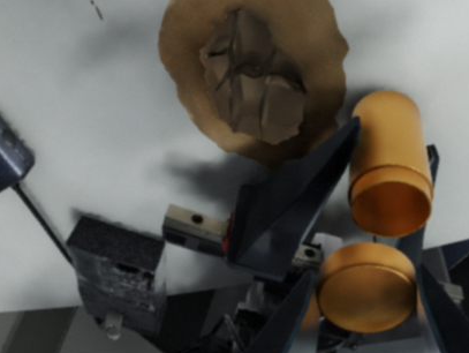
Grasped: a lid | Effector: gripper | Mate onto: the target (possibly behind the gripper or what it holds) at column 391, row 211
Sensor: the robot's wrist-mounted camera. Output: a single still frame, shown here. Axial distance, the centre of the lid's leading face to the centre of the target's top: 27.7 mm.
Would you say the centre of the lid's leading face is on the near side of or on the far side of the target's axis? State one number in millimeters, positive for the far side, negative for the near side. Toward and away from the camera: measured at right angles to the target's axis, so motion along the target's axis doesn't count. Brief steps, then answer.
Leading end at (367, 280), target at (391, 211)
Gap along the axis ≈ 27.7 mm
Pushed straight on, it lands at (367, 220)
Its miss has a component of 8.8 px to the far side
Scale that way ≈ 1.81 px/mm
Offset = 8.8 / 1.81 = 4.9 mm
Answer: 4.9

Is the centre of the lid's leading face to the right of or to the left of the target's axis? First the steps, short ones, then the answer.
Leading end at (367, 280), target at (391, 211)
Gap along the axis ≈ 27.7 mm
Pushed straight on, it lands at (367, 220)
Its miss has a component of 24.1 px left
Scale that way ≈ 2.65 px/mm
Offset = 24.1 / 2.65 = 9.1 mm
Answer: left

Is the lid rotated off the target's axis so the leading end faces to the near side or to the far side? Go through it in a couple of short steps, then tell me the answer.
Leading end at (367, 280)
10 mm back along its center line: (367, 301)
If it were straight, that would be at (366, 305)
The difference has a component of 3.4 px to the near side
At about 1.61 px/mm, that's 3.4 / 1.61 = 2.1 mm
Its tail end leans asin(2.1 / 10) = 12° that way, so its leading end points to the far side
Answer: far side

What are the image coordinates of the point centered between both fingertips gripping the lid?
(366, 277)

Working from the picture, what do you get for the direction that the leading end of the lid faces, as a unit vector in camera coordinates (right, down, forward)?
[0.04, -0.47, 0.88]
